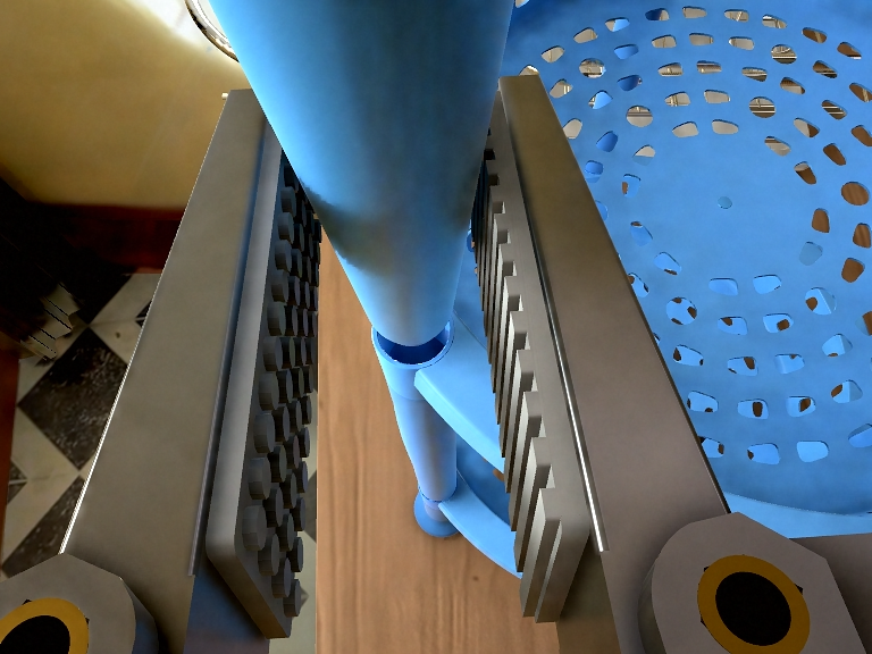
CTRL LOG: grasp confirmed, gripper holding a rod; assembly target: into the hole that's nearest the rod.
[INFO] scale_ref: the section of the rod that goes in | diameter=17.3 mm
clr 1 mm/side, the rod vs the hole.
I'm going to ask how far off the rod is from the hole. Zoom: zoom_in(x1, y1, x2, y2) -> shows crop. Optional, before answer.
zoom_in(290, 150, 570, 430)
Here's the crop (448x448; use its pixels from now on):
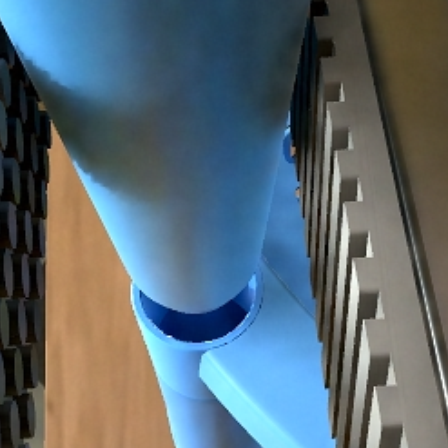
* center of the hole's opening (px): (197, 288)
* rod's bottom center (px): (194, 263)
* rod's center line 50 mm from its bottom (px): (184, 192)
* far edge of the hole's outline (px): (189, 236)
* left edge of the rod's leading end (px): (143, 271)
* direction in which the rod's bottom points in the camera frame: [-0.01, 0.16, 0.99]
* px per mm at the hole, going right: 5.9
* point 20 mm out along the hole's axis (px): (189, 238)
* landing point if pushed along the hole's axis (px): (196, 275)
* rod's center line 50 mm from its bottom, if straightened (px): (169, 104)
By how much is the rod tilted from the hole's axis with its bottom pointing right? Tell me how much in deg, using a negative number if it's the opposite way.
0
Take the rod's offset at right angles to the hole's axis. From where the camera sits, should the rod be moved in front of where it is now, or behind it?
in front
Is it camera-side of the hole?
No.
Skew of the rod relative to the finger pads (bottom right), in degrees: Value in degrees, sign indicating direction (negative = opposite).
0
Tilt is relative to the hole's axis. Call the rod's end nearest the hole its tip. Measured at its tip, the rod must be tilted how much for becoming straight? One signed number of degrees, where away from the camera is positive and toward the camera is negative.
-14°
